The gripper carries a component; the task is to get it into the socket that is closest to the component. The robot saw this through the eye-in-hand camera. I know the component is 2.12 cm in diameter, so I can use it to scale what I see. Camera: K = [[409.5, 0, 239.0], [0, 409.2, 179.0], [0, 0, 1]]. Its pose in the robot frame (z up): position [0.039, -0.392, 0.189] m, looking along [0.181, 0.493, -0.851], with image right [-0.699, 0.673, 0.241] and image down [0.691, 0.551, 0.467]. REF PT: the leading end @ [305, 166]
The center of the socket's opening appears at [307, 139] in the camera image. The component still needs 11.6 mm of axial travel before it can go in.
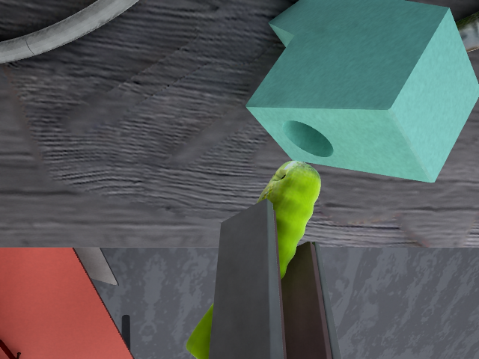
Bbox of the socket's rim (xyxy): [282, 120, 333, 156]
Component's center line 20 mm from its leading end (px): [282, 212]
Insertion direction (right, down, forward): [0.54, -0.81, 0.25]
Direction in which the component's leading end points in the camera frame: [0.46, -0.85, 0.25]
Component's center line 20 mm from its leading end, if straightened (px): [278, 209]
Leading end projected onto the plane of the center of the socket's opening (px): [320, 142]
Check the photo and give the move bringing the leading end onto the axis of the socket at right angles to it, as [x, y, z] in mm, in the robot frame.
[2.5, -2.0, -5.1]
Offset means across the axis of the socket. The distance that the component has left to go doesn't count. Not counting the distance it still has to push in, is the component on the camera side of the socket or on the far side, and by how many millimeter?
On the camera side, 3.4 mm.
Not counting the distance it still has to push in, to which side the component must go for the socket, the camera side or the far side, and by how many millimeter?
To the far side, 3.4 mm.
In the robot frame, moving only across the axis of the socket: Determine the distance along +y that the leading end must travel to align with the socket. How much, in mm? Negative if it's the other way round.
-2.0
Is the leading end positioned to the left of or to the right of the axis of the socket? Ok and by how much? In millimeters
Right, 5.0 mm
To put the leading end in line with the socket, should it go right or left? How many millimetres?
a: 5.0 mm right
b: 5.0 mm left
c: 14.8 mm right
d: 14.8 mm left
b
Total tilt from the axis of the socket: 5 deg
